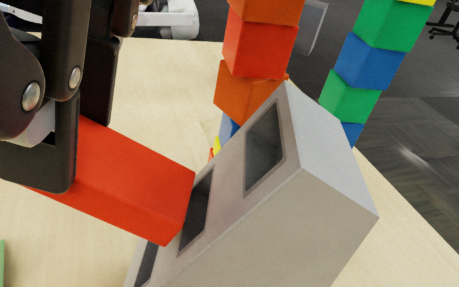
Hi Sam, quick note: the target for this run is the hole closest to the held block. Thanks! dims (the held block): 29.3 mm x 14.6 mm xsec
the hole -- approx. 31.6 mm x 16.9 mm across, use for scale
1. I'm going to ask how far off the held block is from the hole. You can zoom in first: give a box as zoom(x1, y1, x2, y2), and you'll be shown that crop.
zoom(30, 67, 250, 287)
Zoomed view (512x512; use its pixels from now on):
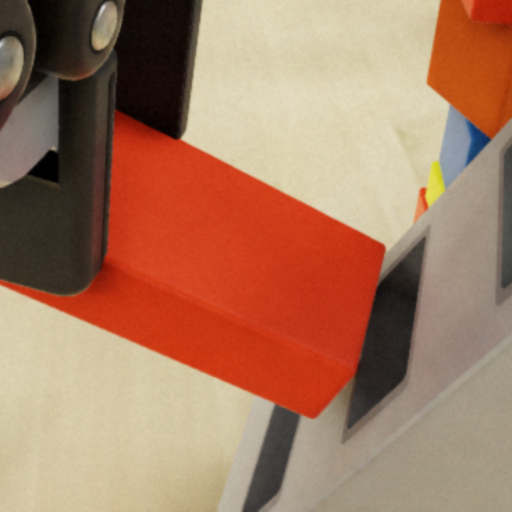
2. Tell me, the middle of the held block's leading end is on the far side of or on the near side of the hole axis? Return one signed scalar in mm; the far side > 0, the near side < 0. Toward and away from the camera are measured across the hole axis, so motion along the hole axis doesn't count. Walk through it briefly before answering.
Leading end at (354, 328), hole at (389, 326)
Gap along the axis ≈ 4.3 mm
Pushed straight in, it lands at (375, 339)
Its miss has a component of 5.7 px to the far side
Scale that way ≈ 1.92 px/mm
Offset = 5.7 / 1.92 = 3.0 mm
=> +3.0
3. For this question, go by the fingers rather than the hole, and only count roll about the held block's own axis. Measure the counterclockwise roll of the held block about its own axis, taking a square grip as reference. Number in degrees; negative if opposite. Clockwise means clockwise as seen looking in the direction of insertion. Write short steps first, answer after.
Across its leading end, its midline runs from (335, 400) to (369, 268)
Square in the fingers, that would run from (334, 401) to (370, 267)
So it's rolled about 1° counterclockwise
=> +1
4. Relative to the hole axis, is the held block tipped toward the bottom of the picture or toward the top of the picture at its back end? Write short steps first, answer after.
Leading end at (354, 328)
30 mm back along its center line: (185, 248)
If it were straight, that would be at (188, 243)
The difference has a component of 5.3 px toward the bottom of the picture
At about 6.64 px/mm, that's 5.3 / 6.64 = 0.8 mm
Its back end leans asin(0.8 / 30) = 2° that way, so its leading end points toward the top of the picture
=> Down
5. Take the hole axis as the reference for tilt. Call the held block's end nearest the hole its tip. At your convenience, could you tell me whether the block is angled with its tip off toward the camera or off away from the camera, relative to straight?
Toward
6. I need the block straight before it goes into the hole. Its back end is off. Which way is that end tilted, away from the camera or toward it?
Away from the camera.
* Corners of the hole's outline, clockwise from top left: (426, 233), (405, 378), (345, 432), (376, 286)
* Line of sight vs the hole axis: 71 degrees
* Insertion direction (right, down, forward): [0.81, 0.50, 0.32]
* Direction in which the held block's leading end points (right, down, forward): [0.84, 0.47, 0.26]
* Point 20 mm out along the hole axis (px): (282, 271)
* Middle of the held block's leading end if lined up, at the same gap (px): (367, 314)
